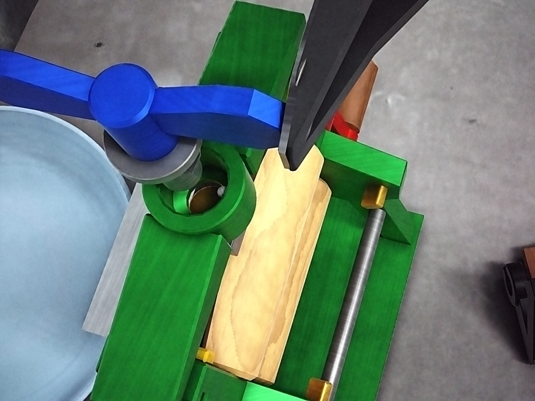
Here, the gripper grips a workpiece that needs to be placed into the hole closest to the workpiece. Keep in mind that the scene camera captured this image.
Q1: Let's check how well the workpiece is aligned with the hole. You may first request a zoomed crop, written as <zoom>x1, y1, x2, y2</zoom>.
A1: <zoom>110, 100, 250, 240</zoom>
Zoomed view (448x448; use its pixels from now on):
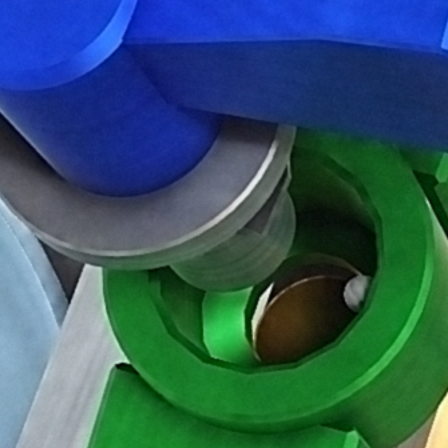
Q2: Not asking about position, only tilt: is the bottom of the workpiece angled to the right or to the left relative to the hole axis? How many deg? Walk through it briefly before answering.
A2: Bottom at [232, 232]
30 mm back along its center line: [131, 104]
If it were straight, that would be at [127, 97]
The difference has a component of 4.1 px to the right
At about 12.9 px/mm, that's 4.1 / 12.9 = 0.3 mm
Its upper end leans asin(0.3 / 30) = 1° that way, so its bottom points to the left
So: Left, 1°
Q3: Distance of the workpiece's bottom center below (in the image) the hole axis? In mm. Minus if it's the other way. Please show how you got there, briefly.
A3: Bottom at [232, 232], hole at [265, 257]
Gap along the axis ≈ 2.5 mm
Pushed straight in, it lands at [239, 241]
Its miss has a component of 17.1 px toward the top of the picture
Scale that way ≈ 10.69 px/mm
Offset = 17.1 / 10.69 = 1.6 mm
So: -1.6
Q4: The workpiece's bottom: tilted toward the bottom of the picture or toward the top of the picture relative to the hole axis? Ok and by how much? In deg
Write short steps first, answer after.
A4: Bottom at [232, 232]
30 mm back along its center line: [131, 104]
If it were straight, that would be at [127, 97]
The difference has a component of 8.0 px toward the bottom of the picture
At about 12.29 px/mm, that's 8.0 / 12.29 = 0.7 mm
Its upper end leans asin(0.7 / 30) = 1° that way, so its bottom points toward the top of the picture
So: Up, 1°
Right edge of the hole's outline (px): [379, 251]
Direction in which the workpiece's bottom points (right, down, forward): [0.14, 0.28, 0.95]
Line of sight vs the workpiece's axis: 24°
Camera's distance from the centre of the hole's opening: 20.6 cm
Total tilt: 1°
